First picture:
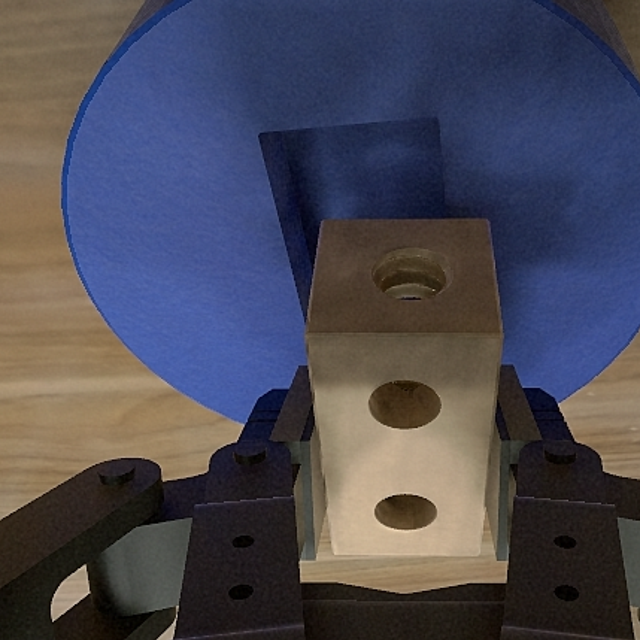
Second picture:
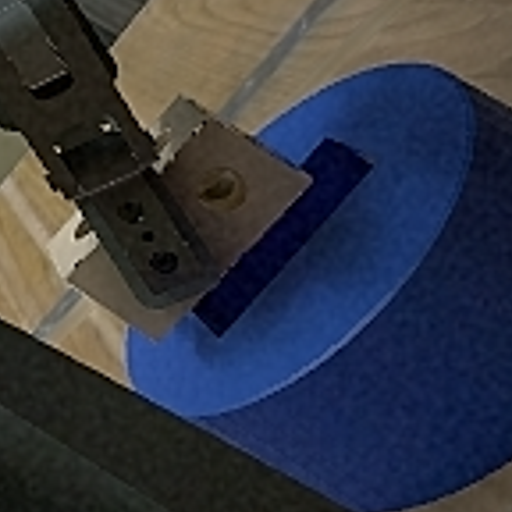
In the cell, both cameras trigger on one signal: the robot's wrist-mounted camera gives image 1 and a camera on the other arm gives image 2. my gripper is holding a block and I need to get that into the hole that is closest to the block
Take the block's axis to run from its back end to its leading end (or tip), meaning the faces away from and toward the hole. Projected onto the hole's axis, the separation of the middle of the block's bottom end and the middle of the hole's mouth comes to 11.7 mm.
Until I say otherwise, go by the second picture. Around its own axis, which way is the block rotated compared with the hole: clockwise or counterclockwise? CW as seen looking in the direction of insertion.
Clockwise
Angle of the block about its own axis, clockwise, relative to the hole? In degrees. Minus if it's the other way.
5
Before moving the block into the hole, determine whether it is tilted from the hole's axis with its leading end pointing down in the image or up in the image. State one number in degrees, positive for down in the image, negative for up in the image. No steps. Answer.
0
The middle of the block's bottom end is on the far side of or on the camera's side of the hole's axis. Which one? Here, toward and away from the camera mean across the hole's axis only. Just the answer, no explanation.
Camera's side
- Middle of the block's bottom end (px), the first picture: (406, 341)
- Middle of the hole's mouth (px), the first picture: (370, 265)
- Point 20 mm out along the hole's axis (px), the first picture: (365, 333)
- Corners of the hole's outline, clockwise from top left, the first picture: (257, 132), (438, 116), (458, 369), (318, 377)
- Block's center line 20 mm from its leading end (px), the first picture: (405, 418)
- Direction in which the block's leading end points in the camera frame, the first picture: [0.02, -0.68, 0.74]
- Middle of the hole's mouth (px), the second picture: (273, 235)
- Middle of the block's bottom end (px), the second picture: (218, 246)
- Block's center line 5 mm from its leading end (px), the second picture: (201, 236)
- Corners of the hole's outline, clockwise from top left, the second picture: (325, 136), (381, 158), (219, 339), (181, 301)
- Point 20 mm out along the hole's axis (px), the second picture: (208, 194)
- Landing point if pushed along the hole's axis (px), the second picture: (256, 270)
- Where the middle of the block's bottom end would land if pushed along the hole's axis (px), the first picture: (406, 303)
